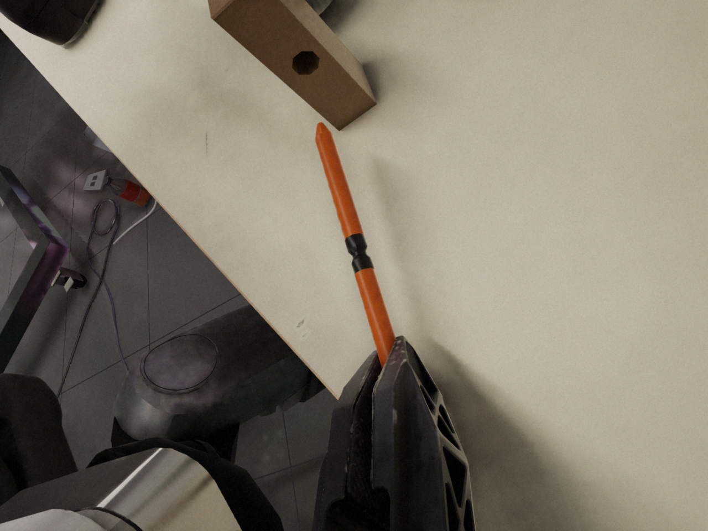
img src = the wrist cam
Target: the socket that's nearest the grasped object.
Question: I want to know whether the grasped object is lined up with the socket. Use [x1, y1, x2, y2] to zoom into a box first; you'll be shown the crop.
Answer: [180, 20, 400, 240]
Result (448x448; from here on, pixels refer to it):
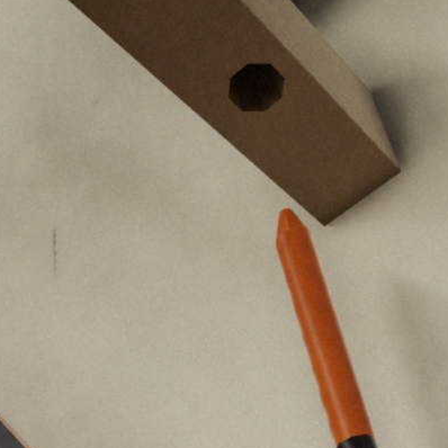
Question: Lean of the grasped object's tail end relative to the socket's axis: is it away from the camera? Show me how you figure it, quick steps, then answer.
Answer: If it were straight, the grasped object would be seen about 45° from end-on
It's seen about 54° from end-on
Its tail end leans 54 - 45 = 9° away from the camera, so its leading end points towards the camera
So: yes
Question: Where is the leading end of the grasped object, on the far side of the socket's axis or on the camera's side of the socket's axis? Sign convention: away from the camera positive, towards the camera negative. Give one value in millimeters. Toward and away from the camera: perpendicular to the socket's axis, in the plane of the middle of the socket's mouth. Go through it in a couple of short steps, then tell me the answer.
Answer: Leading end at (285, 213), socket at (256, 88)
Gap along the axis ≈ 27.1 mm
Pushed straight in, it lands at (256, 117)
Its miss has a component of 27.6 px away from the camera
Scale that way ≈ 4.27 px/mm
Offset = 27.6 / 4.27 = 6.5 mm
So: 6.5
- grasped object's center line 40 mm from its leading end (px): (342, 400)
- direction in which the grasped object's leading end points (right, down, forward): [-0.27, -0.90, 0.34]
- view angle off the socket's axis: 38 degrees
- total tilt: 9 degrees
